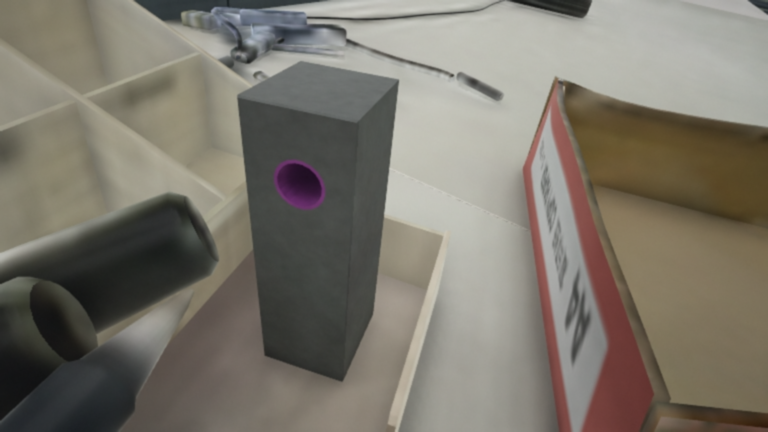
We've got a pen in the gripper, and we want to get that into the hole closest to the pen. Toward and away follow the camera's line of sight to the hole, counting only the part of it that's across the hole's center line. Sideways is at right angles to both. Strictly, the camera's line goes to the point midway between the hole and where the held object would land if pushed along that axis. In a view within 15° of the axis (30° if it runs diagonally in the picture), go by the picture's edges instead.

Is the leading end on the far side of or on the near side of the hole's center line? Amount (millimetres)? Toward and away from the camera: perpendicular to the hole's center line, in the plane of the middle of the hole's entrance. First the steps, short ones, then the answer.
Leading end at (191, 290), hole at (299, 185)
Gap along the axis ≈ 40.2 mm
Pushed straight in, it lands at (303, 176)
Its miss has a component of 9.0 px to the near side
Scale that way ≈ 3.26 px/mm
Offset = 9.0 / 3.26 = 2.8 mm
Final answer: 2.8 mm to the near side
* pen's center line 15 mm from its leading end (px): (118, 368)
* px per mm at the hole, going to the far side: 3.2
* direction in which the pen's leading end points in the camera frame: [0.30, -0.55, 0.78]
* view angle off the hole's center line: 41 deg
